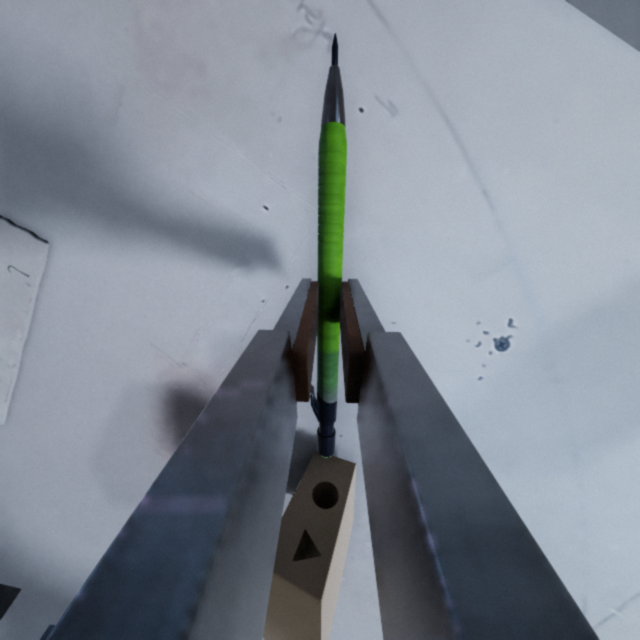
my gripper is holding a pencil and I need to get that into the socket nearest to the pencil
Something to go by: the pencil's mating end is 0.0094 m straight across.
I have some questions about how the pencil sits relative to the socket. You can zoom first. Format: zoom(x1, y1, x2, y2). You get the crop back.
zoom(210, 340, 400, 530)
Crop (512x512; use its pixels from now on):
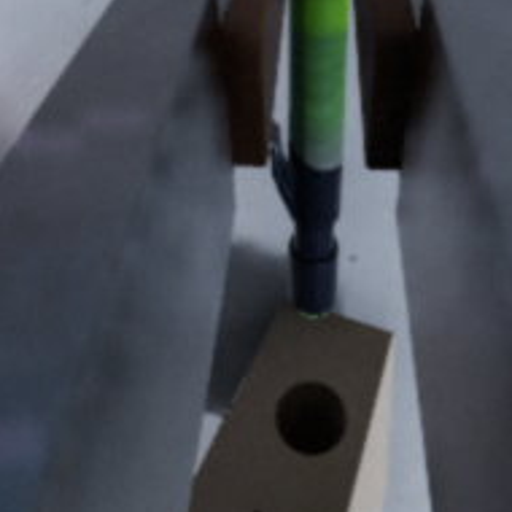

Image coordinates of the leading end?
[312, 296]

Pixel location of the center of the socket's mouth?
[311, 416]

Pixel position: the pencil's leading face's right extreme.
[336, 297]

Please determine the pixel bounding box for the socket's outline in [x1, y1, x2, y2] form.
[275, 381, 347, 455]

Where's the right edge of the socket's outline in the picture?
[347, 417]

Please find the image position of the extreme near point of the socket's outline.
[310, 455]

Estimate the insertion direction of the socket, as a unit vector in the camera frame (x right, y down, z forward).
[-0.01, 0.98, 0.19]

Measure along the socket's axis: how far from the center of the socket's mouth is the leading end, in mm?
20.9 mm

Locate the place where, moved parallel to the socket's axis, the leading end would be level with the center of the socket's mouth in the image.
[311, 386]

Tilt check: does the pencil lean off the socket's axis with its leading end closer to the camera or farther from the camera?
farther

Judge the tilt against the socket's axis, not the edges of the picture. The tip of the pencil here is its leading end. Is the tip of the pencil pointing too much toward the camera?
No

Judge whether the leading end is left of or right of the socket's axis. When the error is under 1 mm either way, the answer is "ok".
ok

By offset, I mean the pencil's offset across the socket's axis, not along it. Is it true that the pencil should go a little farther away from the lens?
No

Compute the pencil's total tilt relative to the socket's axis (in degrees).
5.7
